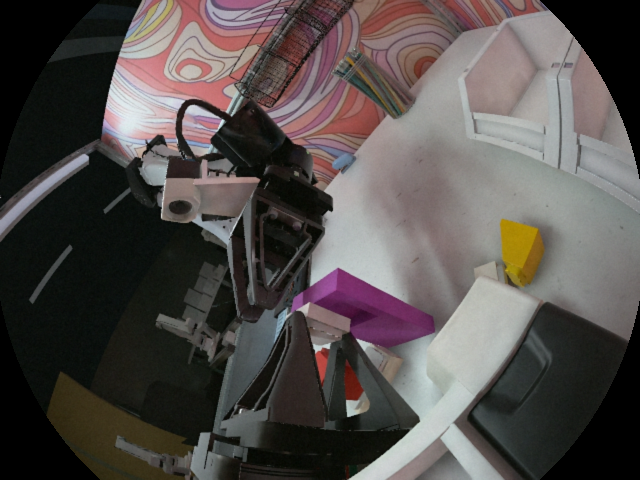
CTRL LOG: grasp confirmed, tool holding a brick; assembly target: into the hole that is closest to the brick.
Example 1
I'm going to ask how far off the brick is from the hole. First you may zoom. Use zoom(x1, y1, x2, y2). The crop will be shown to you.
zoom(220, 210, 410, 400)
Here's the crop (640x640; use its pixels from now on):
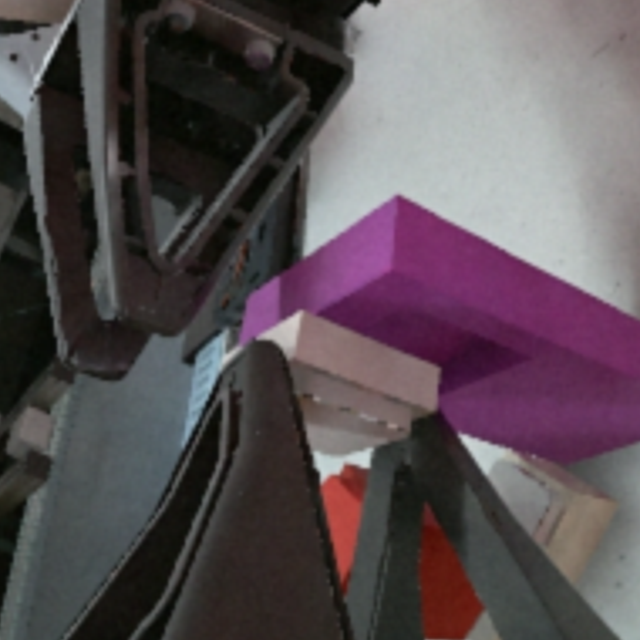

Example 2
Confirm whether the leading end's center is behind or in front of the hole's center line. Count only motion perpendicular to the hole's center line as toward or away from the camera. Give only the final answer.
in front

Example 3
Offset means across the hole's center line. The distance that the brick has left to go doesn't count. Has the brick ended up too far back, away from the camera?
No

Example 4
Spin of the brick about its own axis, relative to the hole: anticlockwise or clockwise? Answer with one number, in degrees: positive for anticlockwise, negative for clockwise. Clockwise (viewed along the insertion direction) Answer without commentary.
1

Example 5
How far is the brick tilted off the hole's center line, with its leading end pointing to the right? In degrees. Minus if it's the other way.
2

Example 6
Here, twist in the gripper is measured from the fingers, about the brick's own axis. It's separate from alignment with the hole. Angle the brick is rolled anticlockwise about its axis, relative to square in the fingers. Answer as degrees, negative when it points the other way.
-1

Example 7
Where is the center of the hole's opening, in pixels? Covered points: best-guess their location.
(419, 359)

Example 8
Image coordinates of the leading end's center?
(328, 362)

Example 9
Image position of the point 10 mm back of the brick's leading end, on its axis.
(320, 408)

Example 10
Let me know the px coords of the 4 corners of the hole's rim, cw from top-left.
(309, 356), (409, 305), (533, 358), (427, 400)

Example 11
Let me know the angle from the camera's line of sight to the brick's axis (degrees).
66 degrees

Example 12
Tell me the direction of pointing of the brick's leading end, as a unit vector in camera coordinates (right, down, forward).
[0.14, -0.71, 0.69]

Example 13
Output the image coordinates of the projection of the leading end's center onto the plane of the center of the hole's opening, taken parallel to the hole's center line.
(330, 342)

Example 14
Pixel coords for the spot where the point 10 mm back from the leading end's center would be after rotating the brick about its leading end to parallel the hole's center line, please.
(321, 408)

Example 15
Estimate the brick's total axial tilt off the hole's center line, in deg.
2 degrees
